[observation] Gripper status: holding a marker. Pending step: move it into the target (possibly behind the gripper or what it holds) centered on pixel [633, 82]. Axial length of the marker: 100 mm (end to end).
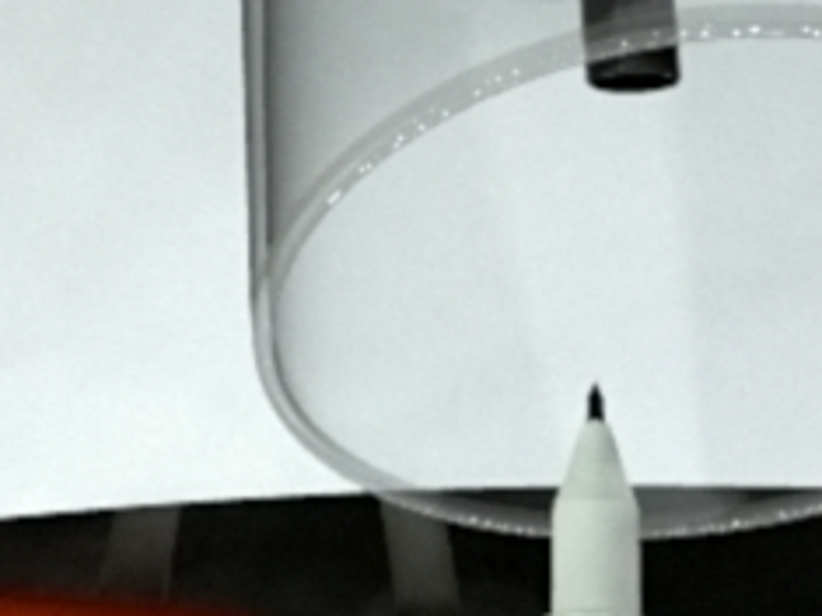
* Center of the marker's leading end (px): (595, 379)
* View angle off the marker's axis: 73 degrees
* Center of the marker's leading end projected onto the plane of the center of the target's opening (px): (572, 71)
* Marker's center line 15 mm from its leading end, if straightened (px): (603, 520)

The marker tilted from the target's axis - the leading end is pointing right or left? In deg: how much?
Right, 3 degrees

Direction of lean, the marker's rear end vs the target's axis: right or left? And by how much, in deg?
Left, 3 degrees

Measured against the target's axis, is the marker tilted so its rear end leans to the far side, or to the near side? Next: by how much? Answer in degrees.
Near side, 12 degrees

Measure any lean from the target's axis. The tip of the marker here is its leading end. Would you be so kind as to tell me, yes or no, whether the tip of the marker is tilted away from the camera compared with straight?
Yes

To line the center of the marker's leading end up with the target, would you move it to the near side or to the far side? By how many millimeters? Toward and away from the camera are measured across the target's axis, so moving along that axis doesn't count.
Far side, 6.2 mm

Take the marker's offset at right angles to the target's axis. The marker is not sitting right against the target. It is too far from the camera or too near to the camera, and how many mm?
Too near to the camera, by 6.2 mm.
